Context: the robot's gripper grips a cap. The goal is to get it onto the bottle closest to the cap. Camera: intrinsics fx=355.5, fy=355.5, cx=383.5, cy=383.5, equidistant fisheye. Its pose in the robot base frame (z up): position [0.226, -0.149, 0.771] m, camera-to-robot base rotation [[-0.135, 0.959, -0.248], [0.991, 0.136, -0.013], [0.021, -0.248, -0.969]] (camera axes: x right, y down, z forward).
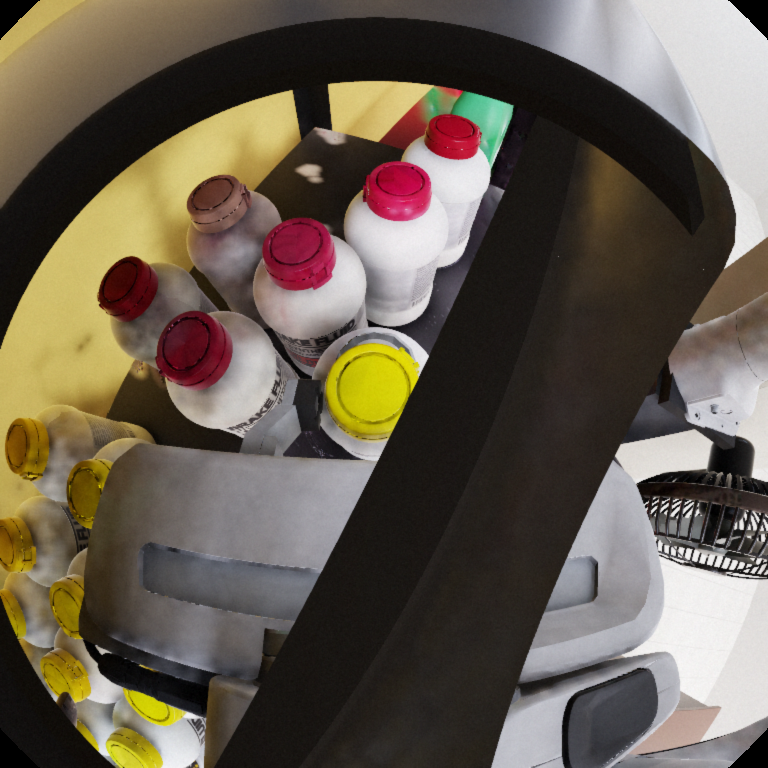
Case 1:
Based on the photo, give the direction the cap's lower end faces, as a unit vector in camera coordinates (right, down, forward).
[-0.03, 0.24, 0.97]
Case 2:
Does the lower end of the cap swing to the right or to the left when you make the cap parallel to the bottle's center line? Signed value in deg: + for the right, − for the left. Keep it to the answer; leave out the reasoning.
0.5
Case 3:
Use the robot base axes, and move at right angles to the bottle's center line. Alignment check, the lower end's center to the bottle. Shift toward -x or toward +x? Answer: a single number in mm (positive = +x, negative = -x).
-12.9
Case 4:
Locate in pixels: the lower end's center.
x=374, y=394
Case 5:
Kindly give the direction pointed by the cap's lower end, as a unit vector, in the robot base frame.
[0.00, -0.01, -1.00]
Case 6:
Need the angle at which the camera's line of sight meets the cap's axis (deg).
12.3°
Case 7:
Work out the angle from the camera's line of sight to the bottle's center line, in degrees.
16.8°
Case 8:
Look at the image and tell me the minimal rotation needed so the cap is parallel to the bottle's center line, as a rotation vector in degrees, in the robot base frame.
[1, 0, 0]
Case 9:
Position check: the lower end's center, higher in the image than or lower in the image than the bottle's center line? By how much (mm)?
lower, 13.0 mm
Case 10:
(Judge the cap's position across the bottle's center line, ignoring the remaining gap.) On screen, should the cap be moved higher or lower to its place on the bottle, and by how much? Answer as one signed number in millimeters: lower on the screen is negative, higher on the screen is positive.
+13.0 mm
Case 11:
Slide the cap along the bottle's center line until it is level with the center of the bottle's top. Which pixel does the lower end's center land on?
x=374, y=395
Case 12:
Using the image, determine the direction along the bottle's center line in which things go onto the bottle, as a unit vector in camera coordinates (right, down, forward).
[-0.02, 0.25, 0.97]
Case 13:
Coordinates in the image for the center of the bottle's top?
x=375, y=368
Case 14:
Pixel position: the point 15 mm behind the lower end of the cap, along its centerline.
x=374, y=386
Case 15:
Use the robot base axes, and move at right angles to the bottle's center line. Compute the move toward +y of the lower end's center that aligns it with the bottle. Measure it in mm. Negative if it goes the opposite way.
-1.7
